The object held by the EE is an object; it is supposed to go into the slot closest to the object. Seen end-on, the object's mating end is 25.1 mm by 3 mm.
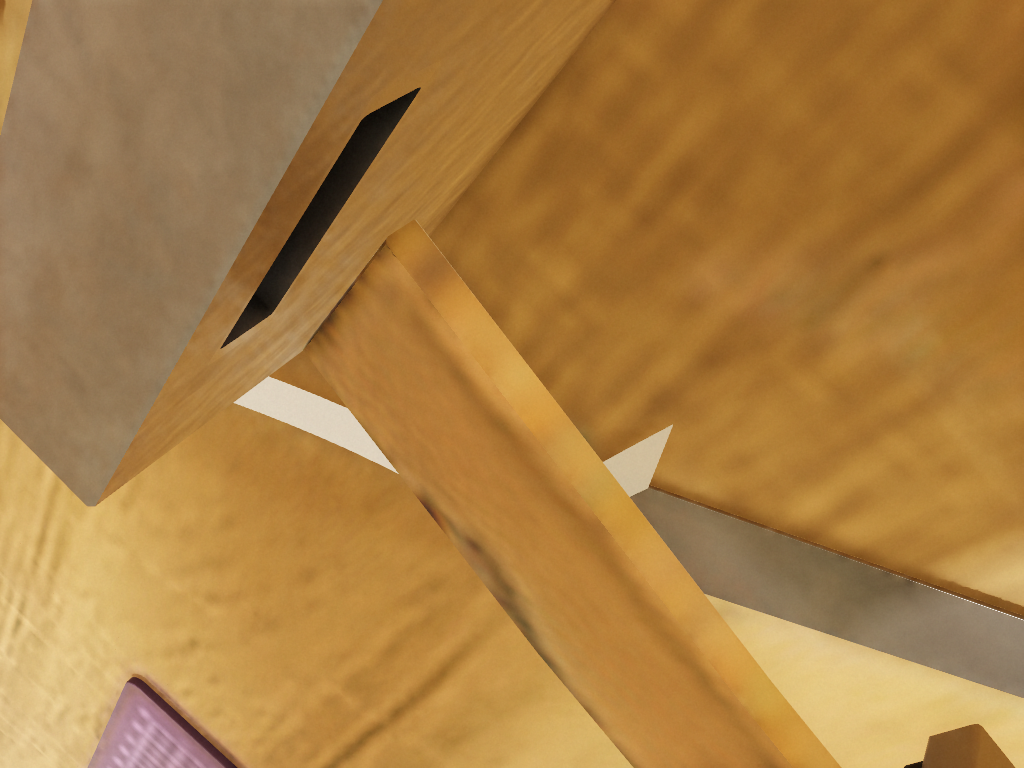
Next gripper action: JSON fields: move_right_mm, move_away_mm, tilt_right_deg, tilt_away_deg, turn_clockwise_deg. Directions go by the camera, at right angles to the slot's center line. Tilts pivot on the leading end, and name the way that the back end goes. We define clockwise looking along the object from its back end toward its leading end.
{"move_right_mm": 0.9, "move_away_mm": -3.8, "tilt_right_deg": 6, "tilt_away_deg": 0, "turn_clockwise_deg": 16}
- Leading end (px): (349, 289)
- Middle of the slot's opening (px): (310, 232)
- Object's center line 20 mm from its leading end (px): (508, 490)
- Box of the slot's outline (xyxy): [218, 85, 423, 350]
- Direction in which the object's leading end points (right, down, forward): [-0.62, -0.78, -0.03]
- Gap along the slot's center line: 4.5 mm
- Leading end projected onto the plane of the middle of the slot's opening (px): (308, 248)
